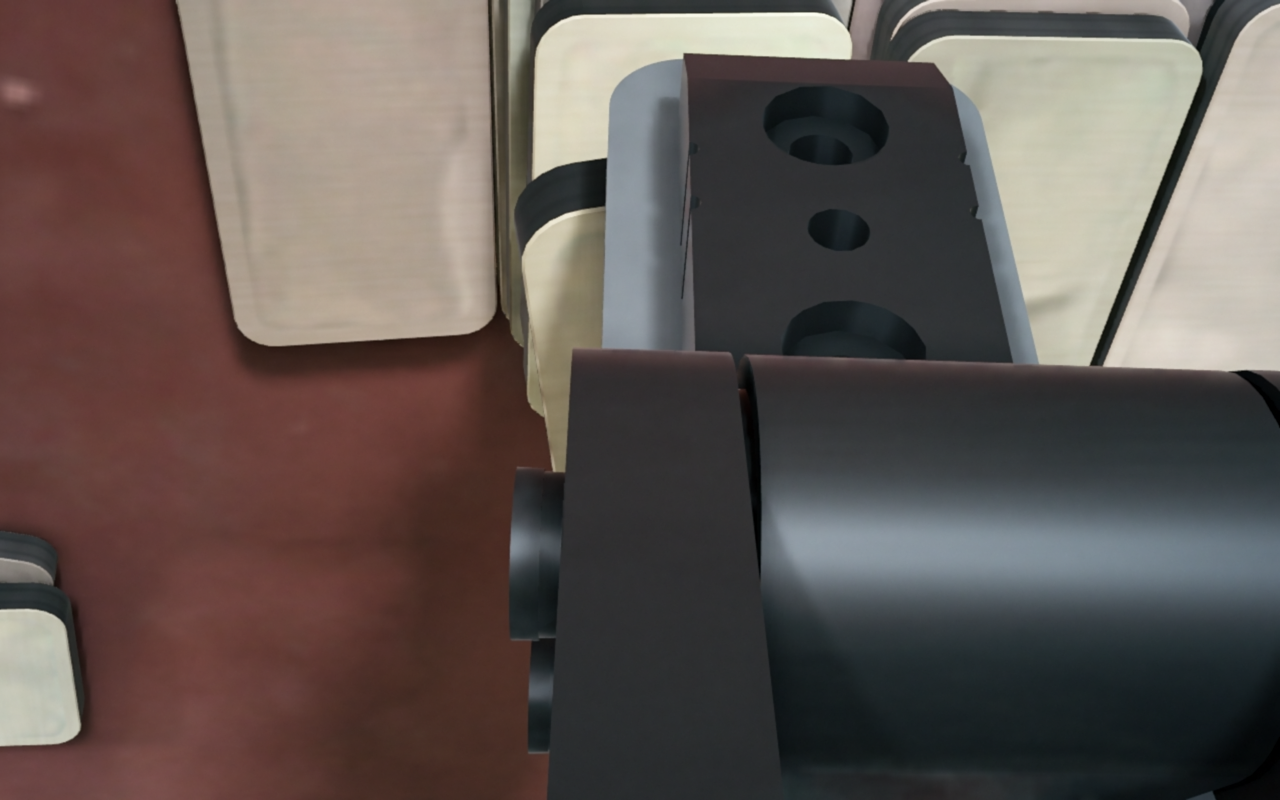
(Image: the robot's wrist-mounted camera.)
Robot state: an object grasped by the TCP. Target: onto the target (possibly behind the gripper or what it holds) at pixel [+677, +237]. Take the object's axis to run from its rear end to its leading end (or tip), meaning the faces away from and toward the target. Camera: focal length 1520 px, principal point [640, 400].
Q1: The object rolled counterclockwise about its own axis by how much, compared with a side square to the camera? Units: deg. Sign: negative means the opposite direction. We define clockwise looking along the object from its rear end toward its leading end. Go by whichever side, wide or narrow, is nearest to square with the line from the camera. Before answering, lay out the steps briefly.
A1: Across its leading end, its midline runs from [543, 413] to [915, 354]
Square to the camera, that would run from [549, 433] to [915, 333]
So it's rolled about 10° clockwise
=> -10
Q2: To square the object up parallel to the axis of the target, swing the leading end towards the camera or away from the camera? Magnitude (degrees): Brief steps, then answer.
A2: Leading end at [731, 383]
10 mm back along its center line: [759, 487]
If it were straight, that would be at [758, 477]
The difference has a component of 10.6 px away from the camera
At about 9.57 px/mm, that's 10.6 / 9.57 = 1.1 mm
Its rear end leans asin(1.1 / 10) = 6° that way, so its leading end points towards the camera
=> 6 degrees away
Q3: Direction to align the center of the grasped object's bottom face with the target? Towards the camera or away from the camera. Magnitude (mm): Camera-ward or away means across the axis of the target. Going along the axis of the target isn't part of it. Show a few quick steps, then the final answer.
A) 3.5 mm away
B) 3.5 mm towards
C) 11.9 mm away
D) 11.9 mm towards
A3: Leading end at [731, 383], target at [677, 237]
Gap along the axis ≈ 34.4 mm
Pushed straight on, it lands at [660, 135]
Its miss has a component of 102.7 px towards the camera
Scale that way ≈ 8.64 px/mm
Offset = 102.7 / 8.64 = 11.9 mm
=> C
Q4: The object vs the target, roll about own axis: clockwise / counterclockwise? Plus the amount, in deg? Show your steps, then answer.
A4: Across its leading end, its midline runs from [543, 413] to [915, 354]
Matched to the target, that would run from [542, 396] to [911, 371]
So it's rolled about 8° counterclockwise
=> 8 degrees counterclockwise
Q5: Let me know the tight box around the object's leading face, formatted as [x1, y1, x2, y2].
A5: [506, 104, 947, 590]
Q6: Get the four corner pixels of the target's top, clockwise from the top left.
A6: [533, 14], [862, 11], [790, 412], [524, 425]
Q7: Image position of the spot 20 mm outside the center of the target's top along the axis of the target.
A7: [714, 373]
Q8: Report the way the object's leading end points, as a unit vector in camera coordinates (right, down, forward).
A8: [-0.16, -0.74, 0.65]
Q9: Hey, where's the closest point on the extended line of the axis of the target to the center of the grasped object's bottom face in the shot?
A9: [746, 490]
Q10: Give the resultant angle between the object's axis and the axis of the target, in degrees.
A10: 6
